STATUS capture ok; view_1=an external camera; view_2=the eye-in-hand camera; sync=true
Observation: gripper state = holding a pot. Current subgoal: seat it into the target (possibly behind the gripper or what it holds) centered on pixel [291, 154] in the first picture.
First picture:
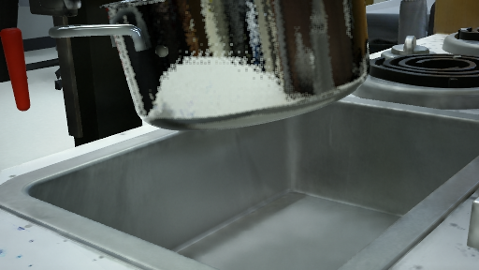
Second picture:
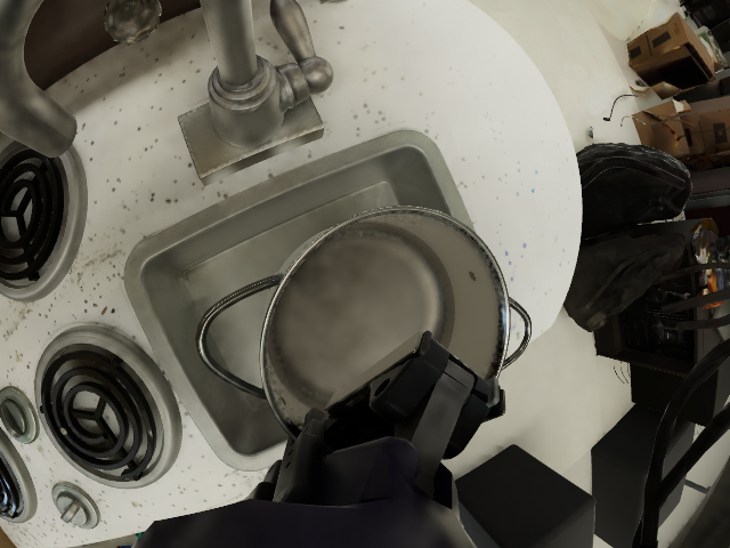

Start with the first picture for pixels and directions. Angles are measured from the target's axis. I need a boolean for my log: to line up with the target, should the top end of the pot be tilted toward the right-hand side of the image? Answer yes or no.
yes
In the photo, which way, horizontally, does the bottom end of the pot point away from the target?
Right
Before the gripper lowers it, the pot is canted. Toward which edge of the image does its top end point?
Left
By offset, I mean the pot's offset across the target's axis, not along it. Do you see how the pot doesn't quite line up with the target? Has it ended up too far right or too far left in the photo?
It's ended up too far left.
